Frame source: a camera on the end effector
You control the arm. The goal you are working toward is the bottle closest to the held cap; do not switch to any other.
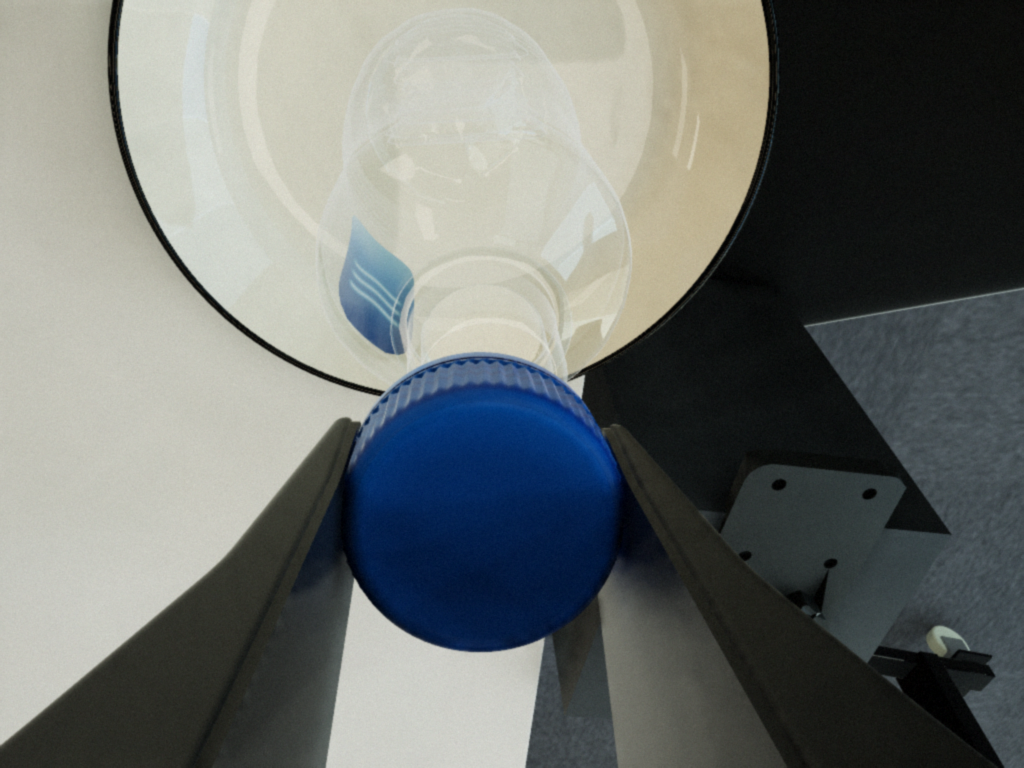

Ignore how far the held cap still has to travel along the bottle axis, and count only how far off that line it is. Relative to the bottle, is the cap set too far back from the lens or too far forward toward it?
Too far forward toward the lens, 9.9 mm.

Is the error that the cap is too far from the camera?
No

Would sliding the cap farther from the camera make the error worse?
No

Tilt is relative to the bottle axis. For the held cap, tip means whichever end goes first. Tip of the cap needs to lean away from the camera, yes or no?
No

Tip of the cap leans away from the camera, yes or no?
Yes

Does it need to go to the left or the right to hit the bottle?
right
